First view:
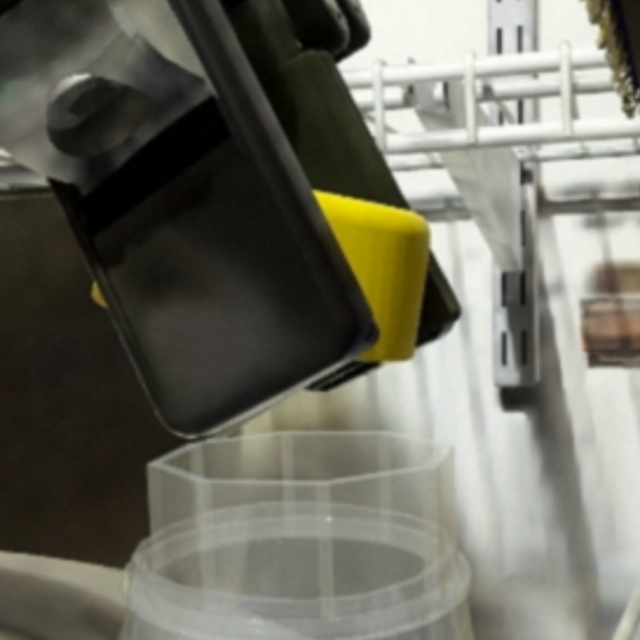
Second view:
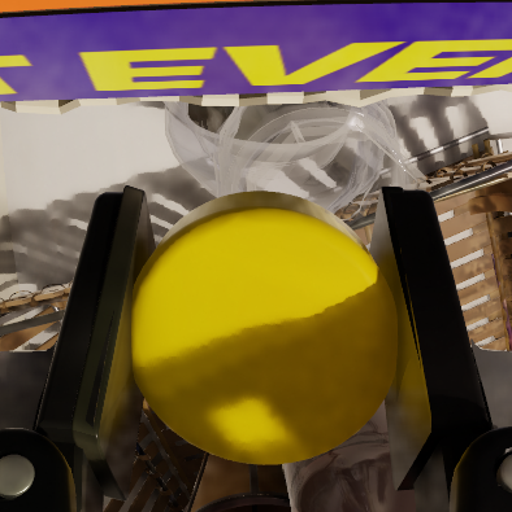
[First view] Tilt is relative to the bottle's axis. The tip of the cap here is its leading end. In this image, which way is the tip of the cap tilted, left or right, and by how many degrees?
Left, 13 degrees

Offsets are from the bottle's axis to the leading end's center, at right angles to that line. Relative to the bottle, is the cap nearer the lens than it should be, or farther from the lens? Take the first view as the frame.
Farther

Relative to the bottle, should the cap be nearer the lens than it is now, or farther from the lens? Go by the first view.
Nearer

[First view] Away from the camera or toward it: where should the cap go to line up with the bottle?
Toward it

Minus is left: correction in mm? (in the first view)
4.6 mm

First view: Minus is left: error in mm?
-4.6 mm
